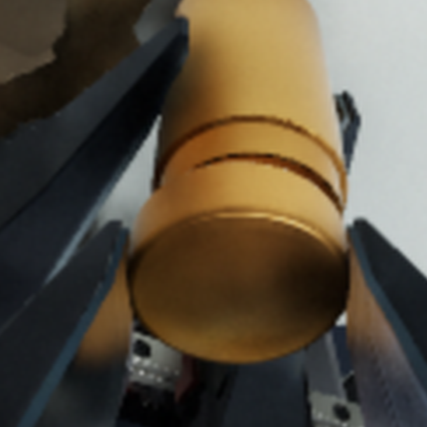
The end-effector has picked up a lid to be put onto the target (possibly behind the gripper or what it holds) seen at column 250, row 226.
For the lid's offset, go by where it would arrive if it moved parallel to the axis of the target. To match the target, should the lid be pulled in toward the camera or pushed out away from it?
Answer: Pushed out

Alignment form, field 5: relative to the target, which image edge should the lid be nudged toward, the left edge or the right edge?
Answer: Right edge

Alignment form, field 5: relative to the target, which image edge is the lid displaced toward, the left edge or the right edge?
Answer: Left edge

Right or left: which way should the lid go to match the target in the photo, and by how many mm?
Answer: Right, 2.0 mm
